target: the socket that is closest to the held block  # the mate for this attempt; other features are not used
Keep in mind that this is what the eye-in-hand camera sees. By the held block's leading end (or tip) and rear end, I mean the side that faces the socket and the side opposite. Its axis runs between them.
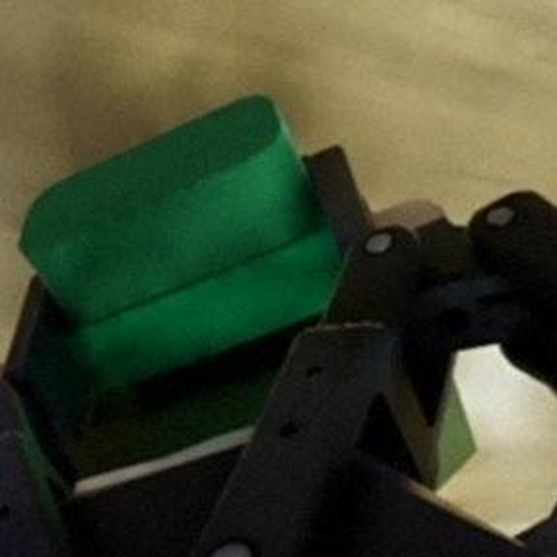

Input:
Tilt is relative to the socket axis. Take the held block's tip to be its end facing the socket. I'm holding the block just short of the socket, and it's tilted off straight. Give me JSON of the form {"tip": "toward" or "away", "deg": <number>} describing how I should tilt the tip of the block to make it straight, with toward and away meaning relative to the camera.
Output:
{"tip": "toward", "deg": 4}

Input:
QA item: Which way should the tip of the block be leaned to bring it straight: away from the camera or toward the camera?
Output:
The tip should be leaned 4° toward the camera.

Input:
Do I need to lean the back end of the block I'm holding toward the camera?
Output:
No.

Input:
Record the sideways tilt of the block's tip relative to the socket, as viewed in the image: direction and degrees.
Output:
Right, 2°

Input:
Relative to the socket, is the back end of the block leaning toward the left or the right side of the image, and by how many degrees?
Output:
Toward the left side, 2 degrees

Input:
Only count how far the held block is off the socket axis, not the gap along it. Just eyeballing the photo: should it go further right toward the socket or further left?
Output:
It should go further left.

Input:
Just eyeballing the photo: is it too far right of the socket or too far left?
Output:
It's too far right.

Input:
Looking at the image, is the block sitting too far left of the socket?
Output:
No
